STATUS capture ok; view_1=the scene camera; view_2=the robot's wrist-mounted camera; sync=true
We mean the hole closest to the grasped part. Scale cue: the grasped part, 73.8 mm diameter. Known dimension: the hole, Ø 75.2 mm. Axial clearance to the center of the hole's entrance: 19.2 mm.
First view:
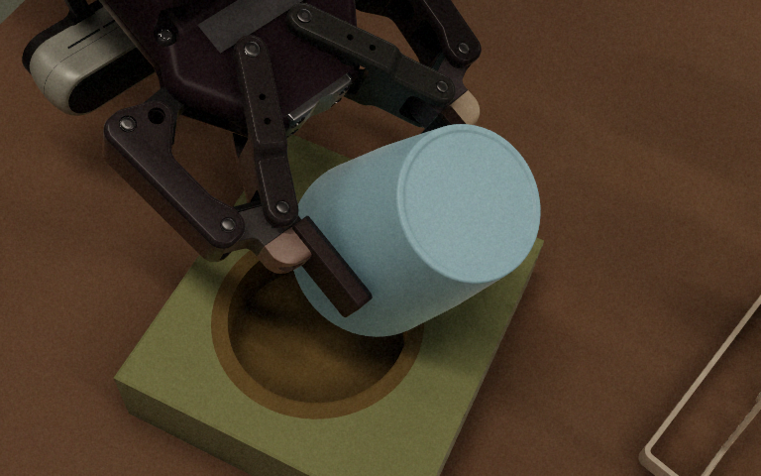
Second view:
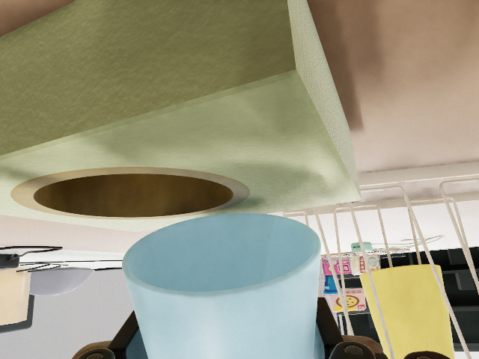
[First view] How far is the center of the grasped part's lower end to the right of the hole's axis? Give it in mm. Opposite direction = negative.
21.4

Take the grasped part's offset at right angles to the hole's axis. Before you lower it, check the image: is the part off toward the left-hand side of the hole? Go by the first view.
No

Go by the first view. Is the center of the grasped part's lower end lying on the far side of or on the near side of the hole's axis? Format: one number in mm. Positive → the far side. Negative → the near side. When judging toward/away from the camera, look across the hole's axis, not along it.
23.7

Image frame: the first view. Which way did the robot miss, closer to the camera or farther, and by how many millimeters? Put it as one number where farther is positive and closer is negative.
+23.7 mm

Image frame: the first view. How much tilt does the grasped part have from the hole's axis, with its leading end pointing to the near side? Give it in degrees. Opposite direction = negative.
-20

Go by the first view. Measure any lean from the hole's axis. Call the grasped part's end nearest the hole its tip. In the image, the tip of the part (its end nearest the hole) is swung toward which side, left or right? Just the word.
left

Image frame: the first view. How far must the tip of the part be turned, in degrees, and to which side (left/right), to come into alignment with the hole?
20 degrees, right
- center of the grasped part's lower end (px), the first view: [374, 246]
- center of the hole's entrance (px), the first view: [318, 317]
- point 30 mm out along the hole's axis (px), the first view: [318, 281]
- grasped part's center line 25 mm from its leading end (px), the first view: [398, 235]
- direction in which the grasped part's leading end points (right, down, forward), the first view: [-0.38, 0.18, 0.91]
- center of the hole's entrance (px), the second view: [140, 200]
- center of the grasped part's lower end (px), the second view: [221, 242]
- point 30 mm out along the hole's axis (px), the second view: [139, 278]
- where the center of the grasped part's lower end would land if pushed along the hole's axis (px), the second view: [219, 193]
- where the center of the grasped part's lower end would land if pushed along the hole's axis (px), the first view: [372, 270]

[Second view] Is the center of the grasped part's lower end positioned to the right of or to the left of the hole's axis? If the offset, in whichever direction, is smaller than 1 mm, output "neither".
right

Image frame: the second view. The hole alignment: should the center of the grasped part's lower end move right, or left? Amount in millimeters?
left, 31.0 mm

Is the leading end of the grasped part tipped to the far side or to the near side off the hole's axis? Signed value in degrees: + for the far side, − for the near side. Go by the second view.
-27
